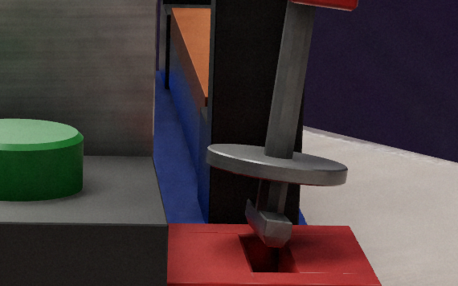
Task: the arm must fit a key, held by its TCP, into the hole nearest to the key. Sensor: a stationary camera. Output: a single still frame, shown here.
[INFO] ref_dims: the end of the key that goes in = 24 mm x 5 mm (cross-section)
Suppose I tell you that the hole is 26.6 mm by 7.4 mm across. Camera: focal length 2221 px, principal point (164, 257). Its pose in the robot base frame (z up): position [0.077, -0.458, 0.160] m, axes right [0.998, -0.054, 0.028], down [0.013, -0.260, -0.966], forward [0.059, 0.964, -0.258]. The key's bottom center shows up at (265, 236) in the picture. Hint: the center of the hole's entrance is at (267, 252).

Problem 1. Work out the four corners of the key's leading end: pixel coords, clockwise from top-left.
(244, 224), (267, 227), (287, 249), (262, 246)
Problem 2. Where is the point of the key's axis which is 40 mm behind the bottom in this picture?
(299, 20)
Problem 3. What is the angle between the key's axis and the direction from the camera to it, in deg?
81°
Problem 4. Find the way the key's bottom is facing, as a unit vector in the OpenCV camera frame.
[-0.15, 0.98, 0.17]
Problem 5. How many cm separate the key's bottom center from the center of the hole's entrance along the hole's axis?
0.2 cm
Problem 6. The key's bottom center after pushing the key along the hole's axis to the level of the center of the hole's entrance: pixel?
(264, 247)
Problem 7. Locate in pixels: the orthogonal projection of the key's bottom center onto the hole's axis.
(268, 241)
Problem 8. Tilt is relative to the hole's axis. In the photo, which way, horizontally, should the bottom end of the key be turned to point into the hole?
Right
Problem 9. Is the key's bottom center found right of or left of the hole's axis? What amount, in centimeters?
left, 0.1 cm
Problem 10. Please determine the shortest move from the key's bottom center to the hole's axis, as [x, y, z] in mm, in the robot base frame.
[0.2, -3.3, 0.0]
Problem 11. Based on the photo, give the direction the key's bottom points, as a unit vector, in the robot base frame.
[-0.12, -0.09, -0.99]
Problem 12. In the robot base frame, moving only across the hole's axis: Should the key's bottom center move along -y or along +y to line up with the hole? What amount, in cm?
-y, 0.3 cm
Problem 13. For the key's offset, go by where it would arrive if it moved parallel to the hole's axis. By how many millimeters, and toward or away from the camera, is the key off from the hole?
3 mm away from the camera.
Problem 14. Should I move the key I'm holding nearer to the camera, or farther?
I should move it nearer.
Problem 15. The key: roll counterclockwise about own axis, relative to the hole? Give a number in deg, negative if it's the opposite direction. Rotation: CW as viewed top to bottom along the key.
2
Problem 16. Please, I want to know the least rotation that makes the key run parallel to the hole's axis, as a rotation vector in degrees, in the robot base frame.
[5, -7, 0]
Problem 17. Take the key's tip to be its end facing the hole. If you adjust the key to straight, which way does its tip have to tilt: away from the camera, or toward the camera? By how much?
Away from the camera, 6 degrees
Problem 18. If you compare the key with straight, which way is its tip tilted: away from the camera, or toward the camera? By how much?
Toward the camera, 6 degrees
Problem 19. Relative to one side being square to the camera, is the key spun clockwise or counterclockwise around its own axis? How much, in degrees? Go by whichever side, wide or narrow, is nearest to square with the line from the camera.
counterclockwise, 10°
